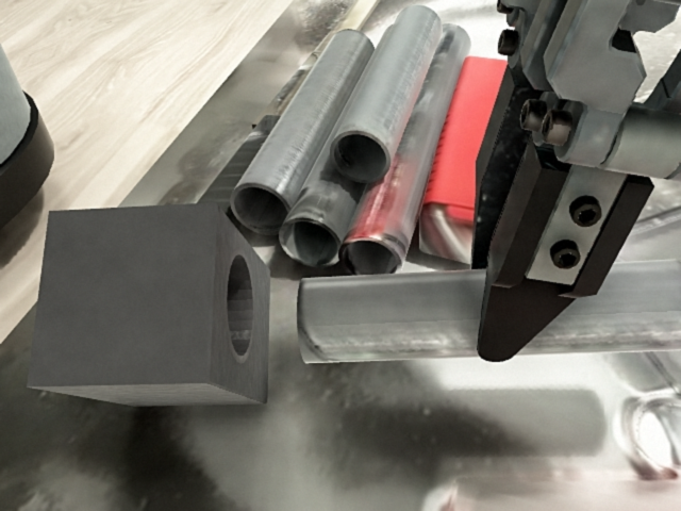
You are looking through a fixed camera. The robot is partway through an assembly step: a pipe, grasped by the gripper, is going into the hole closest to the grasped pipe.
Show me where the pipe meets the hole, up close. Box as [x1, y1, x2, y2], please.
[80, 101, 490, 511]
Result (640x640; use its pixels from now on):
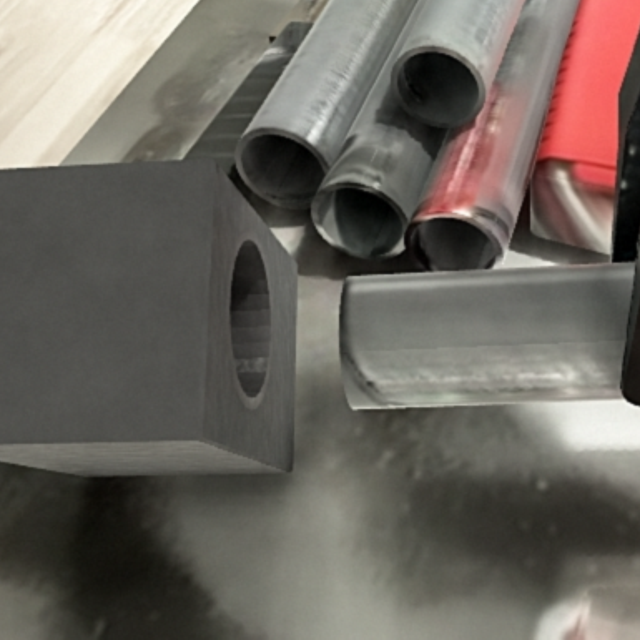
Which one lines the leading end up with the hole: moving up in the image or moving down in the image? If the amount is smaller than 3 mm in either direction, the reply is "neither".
up
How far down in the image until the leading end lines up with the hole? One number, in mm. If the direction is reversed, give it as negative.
-4
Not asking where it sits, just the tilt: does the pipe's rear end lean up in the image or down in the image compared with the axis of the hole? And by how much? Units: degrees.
1 degree up
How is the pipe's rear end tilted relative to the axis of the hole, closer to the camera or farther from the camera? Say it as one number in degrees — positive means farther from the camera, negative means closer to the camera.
-1
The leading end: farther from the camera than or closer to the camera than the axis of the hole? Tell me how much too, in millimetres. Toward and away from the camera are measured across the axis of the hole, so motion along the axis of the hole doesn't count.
4 mm farther
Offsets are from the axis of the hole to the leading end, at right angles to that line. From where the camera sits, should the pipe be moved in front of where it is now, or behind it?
in front
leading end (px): (352, 342)
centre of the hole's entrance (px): (251, 318)
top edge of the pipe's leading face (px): (349, 276)
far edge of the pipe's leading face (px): (363, 341)
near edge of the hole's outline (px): (229, 317)
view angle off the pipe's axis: 79 degrees
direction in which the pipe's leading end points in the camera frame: [-0.99, 0.05, 0.13]
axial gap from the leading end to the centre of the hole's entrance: 16 mm
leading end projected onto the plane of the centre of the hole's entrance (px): (259, 345)
